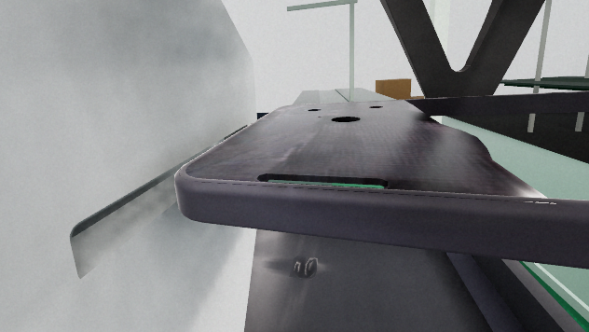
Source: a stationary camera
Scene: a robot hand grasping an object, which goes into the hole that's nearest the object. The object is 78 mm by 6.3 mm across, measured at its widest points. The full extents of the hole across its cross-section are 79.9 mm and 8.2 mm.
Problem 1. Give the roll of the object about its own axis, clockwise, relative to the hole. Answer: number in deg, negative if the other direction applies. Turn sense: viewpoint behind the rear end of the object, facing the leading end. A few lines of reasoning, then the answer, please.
Across its leading end, its midline runs from [245, 124] to [248, 145]
Matched to the hole, that would run from [245, 124] to [247, 145]
So it's rolled about 2° counterclockwise
=> -2

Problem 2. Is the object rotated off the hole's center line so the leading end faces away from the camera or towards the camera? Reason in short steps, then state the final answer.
If it were straight, the object would be seen about 71° from end-on
It's seen about 68° from end-on
Its rear end leans 71 - 68 = 3° towards the camera, so its leading end points away from the camera
=> Away

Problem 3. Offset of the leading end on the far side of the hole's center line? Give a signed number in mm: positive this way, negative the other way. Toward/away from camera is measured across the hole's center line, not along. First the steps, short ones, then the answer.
Leading end at [246, 135], hole at [204, 163]
Gap along the axis ≈ 11.2 mm
Pushed straight in, it lands at [212, 135]
Its miss has a component of 6.4 px away from the camera
Scale that way ≈ 1.59 px/mm
Offset = 6.4 / 1.59 = 4.0 mm
=> 4.0
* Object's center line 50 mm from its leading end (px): [450, 133]
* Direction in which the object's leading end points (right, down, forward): [-0.94, 0.01, 0.34]
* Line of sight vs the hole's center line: 62 degrees
